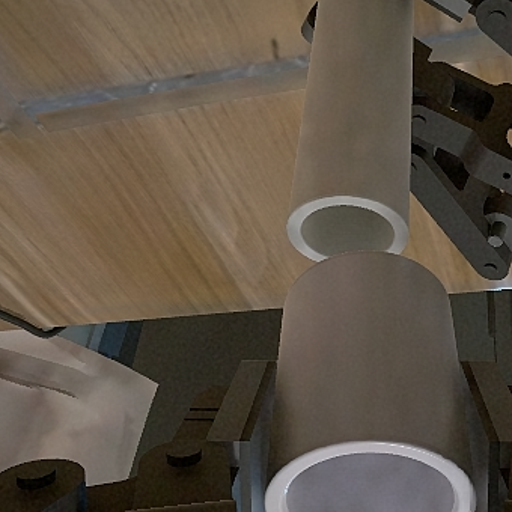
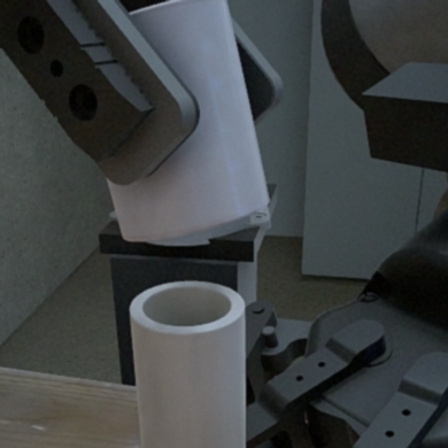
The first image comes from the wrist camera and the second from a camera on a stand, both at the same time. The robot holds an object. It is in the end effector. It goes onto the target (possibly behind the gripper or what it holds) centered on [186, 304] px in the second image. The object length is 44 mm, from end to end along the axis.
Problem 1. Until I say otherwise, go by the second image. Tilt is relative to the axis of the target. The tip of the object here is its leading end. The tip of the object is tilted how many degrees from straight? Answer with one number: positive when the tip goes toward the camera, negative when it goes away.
+11°
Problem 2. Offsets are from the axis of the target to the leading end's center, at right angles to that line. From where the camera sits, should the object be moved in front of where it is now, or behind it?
in front
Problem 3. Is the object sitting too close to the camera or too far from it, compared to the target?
Too far
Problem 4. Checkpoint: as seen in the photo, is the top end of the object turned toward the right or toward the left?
left
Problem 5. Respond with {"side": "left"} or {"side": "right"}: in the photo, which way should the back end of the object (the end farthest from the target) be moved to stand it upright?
{"side": "right"}
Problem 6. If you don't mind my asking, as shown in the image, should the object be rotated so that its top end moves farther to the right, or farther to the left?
Its top end should move 11° farther to the right.
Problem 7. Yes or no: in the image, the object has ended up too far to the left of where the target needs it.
No
